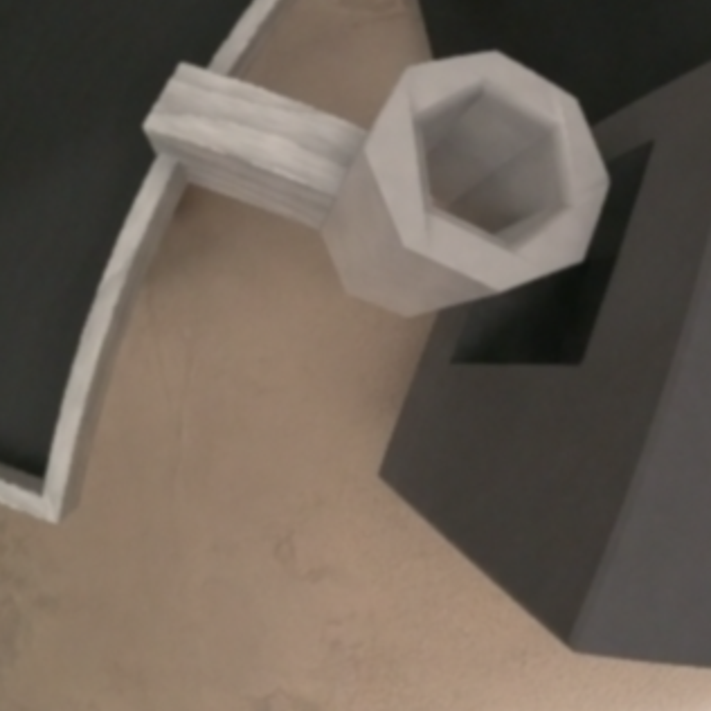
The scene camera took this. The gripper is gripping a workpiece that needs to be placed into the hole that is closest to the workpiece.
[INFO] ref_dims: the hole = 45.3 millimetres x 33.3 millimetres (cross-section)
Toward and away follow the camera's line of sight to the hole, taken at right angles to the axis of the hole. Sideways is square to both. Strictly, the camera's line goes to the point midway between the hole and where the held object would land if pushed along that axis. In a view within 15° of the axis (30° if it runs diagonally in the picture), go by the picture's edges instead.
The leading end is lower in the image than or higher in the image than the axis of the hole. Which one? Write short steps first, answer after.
Leading end at x=524, y=246, hole at x=534, y=266
Gap along the axis ≈ 1.7 mm
Pushed straight in, it lands at x=532, y=251
Its miss has a component of 12.7 px toward the top of the picture
Scale that way ≈ 6.14 px/mm
Offset = 12.7 / 6.14 = 2.1 mm
Final answer: higher
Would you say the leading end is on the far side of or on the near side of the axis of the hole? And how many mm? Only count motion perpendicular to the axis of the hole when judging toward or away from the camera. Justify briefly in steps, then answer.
Leading end at x=524, y=246, hole at x=534, y=266
Gap along the axis ≈ 1.7 mm
Pushed straight in, it lands at x=532, y=251
Its miss has a component of 9.5 px to the far side
Scale that way ≈ 2.25 px/mm
Offset = 9.5 / 2.25 = 4.2 mm
Final answer: far side, 4.2 mm
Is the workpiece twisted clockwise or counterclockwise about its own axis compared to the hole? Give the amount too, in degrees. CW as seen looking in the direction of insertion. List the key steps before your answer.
Across its leading end, its midline runs from x=508, y=288 to x=539, y=207
Matched to the hole, that would run from x=508, y=288 to x=538, y=207
So it's rolled about 1° clockwise
Final answer: clockwise, 1°
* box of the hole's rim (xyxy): [448, 138, 655, 365]
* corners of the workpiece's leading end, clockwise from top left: x=488, y=232, x=614, y=172, x=580, y=270, x=461, y=300
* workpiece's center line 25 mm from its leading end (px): x=383, y=177
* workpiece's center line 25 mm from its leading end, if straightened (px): x=383, y=177
